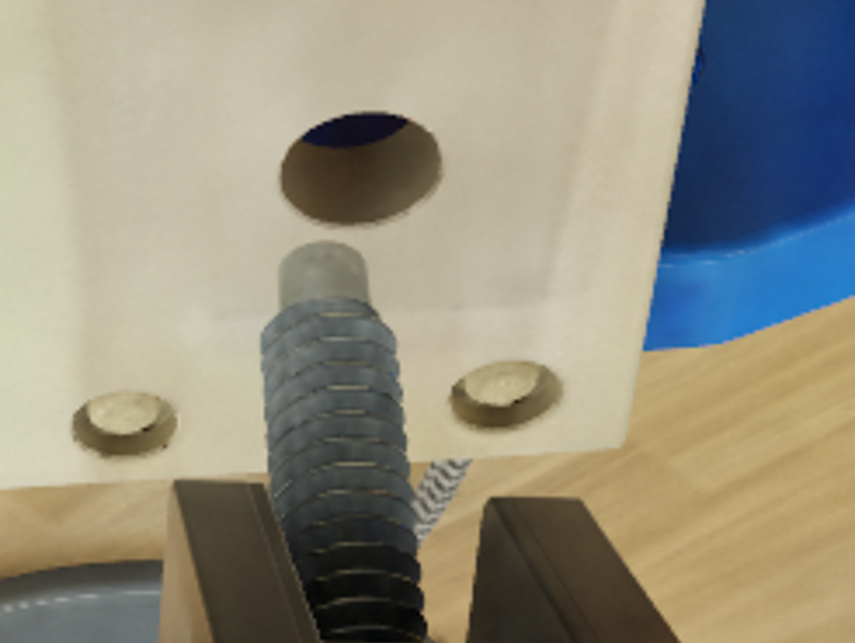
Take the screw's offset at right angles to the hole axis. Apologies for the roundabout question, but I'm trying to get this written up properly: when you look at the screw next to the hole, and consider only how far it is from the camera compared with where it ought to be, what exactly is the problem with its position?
It's too close to the camera

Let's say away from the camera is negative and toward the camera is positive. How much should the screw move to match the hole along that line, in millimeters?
-3.9 mm

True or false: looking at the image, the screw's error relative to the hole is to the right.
False

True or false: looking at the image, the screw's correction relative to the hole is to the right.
True

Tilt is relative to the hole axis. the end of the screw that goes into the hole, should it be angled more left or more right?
left

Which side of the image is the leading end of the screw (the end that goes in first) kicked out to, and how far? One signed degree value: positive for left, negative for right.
-1.7°

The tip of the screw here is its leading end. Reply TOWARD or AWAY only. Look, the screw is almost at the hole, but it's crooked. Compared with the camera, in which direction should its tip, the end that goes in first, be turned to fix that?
AWAY
